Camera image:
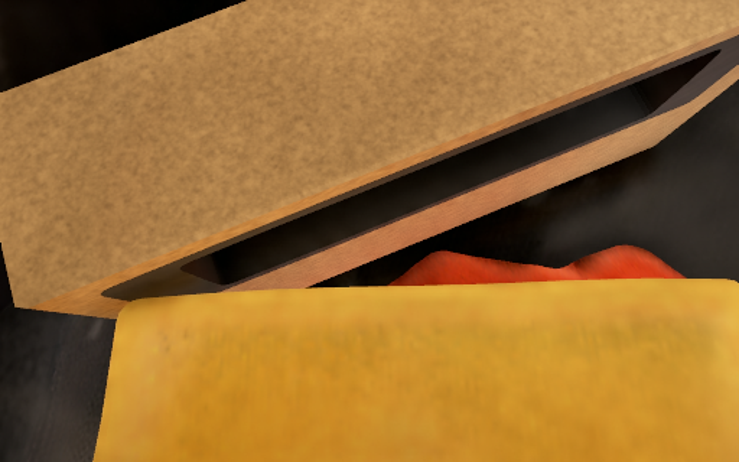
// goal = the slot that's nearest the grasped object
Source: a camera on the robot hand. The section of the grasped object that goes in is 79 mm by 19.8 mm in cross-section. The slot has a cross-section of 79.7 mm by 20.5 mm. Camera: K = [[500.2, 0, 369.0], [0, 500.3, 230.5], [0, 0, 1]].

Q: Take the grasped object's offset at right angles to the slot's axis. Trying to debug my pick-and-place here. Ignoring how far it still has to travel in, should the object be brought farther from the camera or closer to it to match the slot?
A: Farther
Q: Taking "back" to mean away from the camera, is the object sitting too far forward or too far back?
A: too far forward
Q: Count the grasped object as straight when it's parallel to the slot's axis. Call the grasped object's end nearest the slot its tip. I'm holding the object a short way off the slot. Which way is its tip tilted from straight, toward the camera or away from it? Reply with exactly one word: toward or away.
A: away
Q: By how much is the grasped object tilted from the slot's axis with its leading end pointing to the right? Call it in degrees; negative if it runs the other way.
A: 19
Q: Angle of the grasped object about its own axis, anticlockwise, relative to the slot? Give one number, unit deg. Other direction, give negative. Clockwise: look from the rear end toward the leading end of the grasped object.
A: 1
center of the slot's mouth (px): (449,179)
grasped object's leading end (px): (417,301)
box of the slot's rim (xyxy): [172, 45, 728, 287]
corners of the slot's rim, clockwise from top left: (172,267), (728,45), (652,114), (224,287)
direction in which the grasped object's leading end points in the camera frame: [0.00, -0.92, 0.40]
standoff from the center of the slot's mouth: 15.2 mm
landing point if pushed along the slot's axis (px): (377,206)
